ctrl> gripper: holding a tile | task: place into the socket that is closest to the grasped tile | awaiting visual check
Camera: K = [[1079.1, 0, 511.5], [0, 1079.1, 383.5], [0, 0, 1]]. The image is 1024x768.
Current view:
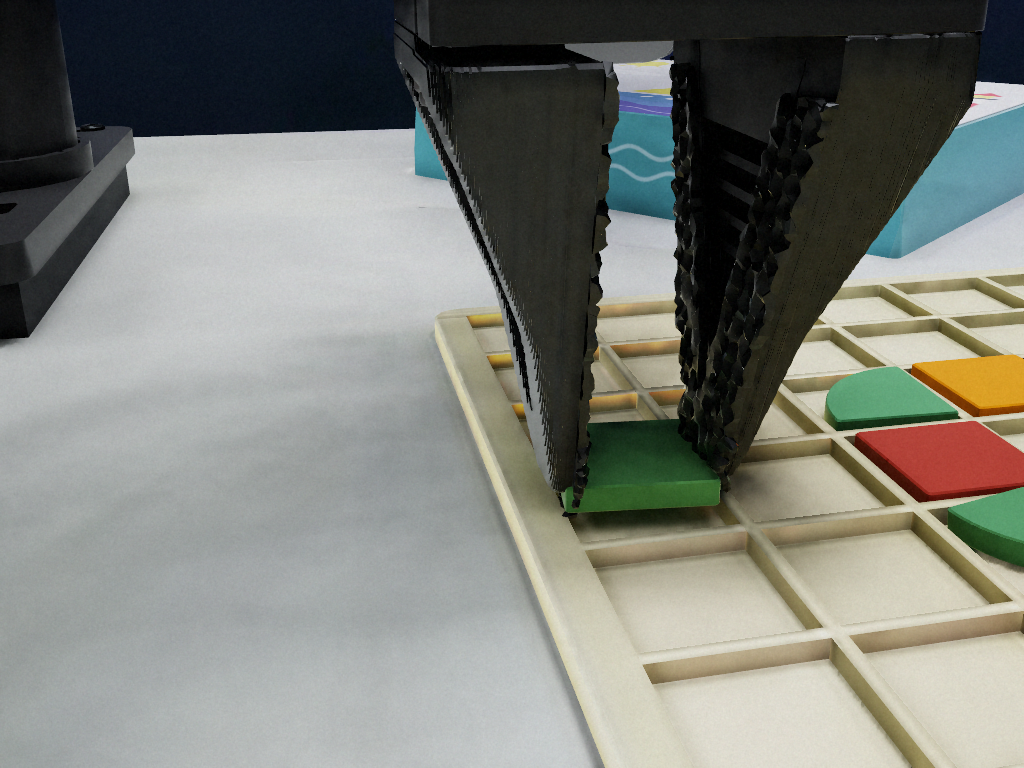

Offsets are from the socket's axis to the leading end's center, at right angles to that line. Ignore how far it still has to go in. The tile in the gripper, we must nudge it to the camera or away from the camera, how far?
To the camera, 4.5 mm.
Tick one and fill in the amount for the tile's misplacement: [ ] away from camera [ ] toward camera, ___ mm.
Away from camera, 4.5 mm
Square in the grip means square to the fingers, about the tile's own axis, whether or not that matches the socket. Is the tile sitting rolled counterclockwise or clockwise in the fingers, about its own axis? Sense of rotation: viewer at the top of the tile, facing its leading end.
clockwise
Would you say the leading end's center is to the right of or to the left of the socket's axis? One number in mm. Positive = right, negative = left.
-1.4
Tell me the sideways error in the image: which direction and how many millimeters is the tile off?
Left, 1.4 mm
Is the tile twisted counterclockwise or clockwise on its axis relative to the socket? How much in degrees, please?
clockwise, 7 degrees
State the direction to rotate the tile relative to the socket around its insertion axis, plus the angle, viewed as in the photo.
counterclockwise, 7°
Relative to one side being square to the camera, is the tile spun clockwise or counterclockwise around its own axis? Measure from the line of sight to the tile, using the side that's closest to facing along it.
counterclockwise
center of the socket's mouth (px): (636, 494)
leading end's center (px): (629, 475)
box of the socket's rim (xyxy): [541, 452, 743, 543]
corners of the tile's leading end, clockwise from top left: (548, 447), (685, 441), (720, 506), (565, 514)
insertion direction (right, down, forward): [0.01, 0.93, 0.38]
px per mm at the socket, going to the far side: 2.7
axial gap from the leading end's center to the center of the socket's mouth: 1.4 mm
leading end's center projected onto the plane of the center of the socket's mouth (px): (629, 482)
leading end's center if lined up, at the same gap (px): (636, 487)
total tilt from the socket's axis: 1 degree
